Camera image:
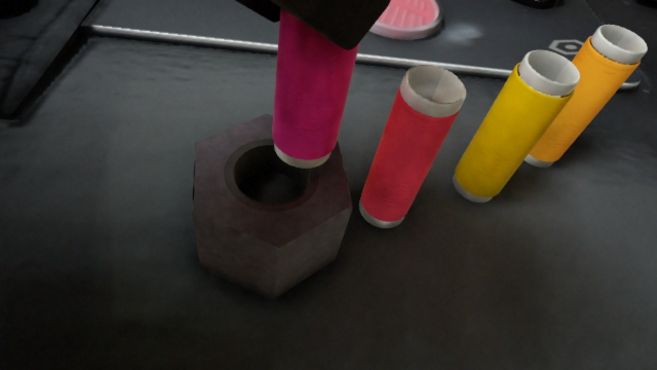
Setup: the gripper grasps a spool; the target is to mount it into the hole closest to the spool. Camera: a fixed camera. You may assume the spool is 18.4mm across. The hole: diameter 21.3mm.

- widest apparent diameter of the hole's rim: 77 px
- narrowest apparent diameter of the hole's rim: 59 px
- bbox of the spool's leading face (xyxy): [274, 127, 330, 169]
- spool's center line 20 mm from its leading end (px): [310, 94]
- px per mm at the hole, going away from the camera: 2.8
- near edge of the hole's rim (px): [267, 203]
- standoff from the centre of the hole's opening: 0.9 mm
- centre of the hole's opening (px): [272, 173]
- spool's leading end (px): [302, 147]
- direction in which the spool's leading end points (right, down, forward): [-0.15, 0.61, 0.77]
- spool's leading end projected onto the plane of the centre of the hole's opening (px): [302, 149]
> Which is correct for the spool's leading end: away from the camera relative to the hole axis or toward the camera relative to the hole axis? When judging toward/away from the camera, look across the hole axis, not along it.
away
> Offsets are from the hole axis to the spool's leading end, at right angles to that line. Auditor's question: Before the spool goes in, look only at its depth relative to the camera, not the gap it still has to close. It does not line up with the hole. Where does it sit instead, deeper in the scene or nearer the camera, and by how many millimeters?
Deeper in the scene, 10.4 mm
